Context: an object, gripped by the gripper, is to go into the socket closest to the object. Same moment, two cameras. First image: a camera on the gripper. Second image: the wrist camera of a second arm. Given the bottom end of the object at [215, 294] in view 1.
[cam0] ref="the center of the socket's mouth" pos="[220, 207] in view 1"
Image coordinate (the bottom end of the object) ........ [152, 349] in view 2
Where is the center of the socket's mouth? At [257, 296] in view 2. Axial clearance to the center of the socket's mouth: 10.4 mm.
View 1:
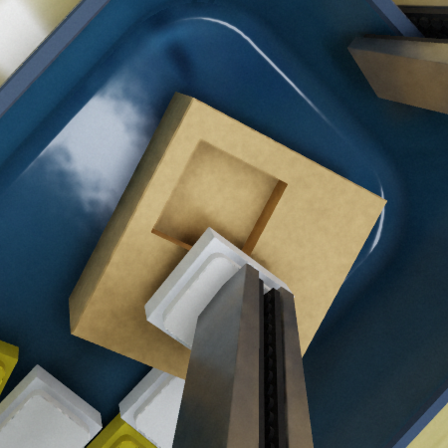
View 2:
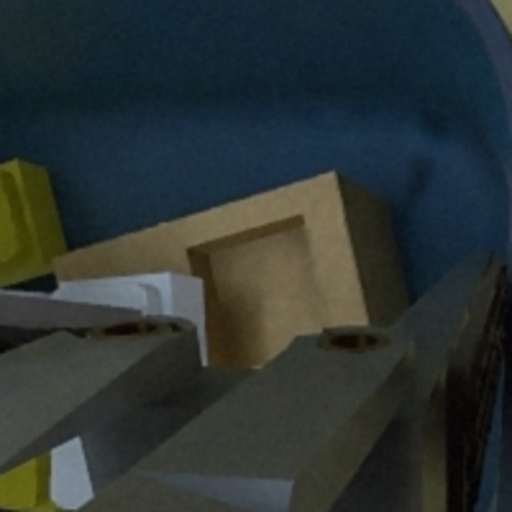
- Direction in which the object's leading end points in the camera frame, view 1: [-0.12, -0.21, 0.97]
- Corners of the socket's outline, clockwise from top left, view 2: [185, 247], [302, 213], [333, 347], [215, 376]
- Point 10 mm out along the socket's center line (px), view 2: [231, 292]
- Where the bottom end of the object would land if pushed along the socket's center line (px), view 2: [183, 350]
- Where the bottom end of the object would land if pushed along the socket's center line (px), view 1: [208, 282]
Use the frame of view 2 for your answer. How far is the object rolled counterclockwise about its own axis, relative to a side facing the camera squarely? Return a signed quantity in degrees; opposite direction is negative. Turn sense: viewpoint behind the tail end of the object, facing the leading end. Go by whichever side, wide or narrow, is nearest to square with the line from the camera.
5
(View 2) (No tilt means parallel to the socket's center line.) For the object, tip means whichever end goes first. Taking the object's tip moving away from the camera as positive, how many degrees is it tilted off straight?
-5°
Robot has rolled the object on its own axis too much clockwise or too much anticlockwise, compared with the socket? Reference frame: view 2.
clockwise
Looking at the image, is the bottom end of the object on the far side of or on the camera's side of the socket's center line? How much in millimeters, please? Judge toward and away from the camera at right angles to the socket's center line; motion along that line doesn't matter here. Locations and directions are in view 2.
Far side, 19.8 mm
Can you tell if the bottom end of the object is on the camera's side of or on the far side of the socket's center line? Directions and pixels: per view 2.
Far side
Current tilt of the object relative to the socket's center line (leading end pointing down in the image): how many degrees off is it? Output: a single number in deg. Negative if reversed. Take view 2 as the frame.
1
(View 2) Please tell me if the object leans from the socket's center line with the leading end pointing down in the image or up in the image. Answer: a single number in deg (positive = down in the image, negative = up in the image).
1
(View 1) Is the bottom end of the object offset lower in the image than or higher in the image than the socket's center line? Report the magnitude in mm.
Lower, 24.5 mm
